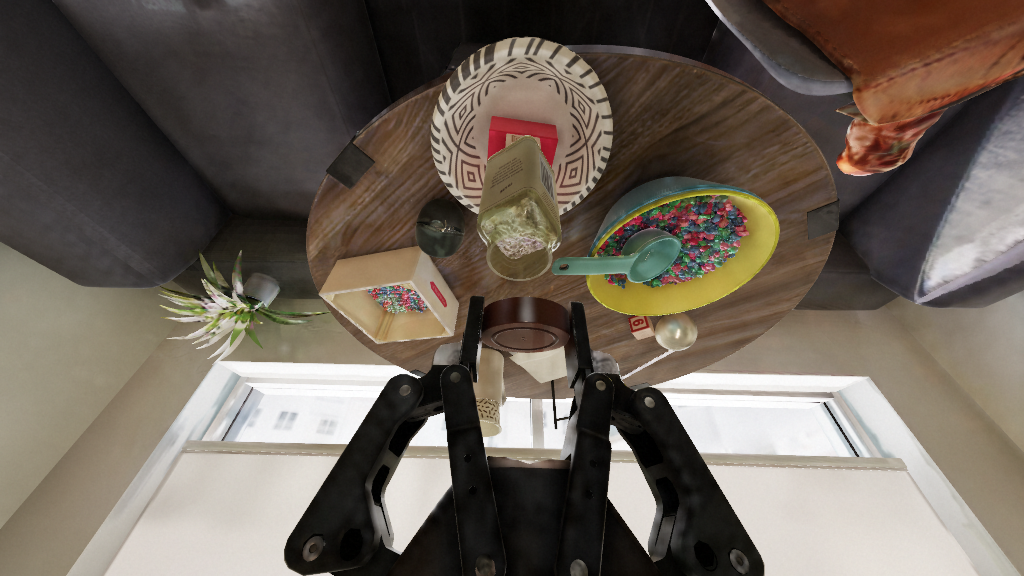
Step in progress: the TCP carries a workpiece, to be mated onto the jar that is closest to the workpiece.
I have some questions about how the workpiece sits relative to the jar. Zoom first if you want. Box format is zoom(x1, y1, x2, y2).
zoom(430, 200, 630, 400)
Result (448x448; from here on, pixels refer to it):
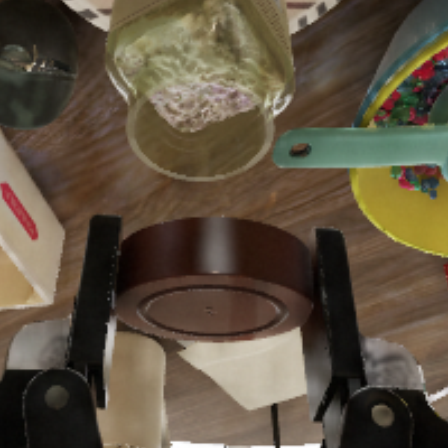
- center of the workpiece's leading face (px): (212, 261)
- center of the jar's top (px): (200, 133)
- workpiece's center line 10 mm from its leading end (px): (212, 302)
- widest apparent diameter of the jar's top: 147 px
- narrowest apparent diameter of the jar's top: 105 px
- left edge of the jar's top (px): (126, 132)
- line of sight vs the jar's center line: 45°

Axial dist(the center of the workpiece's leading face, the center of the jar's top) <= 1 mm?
no
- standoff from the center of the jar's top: 37 mm
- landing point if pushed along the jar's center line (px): (212, 144)

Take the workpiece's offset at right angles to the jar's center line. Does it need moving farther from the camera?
No.

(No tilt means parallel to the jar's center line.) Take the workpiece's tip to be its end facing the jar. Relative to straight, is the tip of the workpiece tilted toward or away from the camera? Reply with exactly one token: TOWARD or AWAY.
TOWARD

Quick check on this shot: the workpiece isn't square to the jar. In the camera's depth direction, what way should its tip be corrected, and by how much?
Away from the camera, 11°

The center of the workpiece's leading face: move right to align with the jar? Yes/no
no

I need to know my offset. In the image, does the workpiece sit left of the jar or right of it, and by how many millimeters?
Right of it, 3 mm

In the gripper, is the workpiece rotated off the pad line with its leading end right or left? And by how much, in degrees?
0°
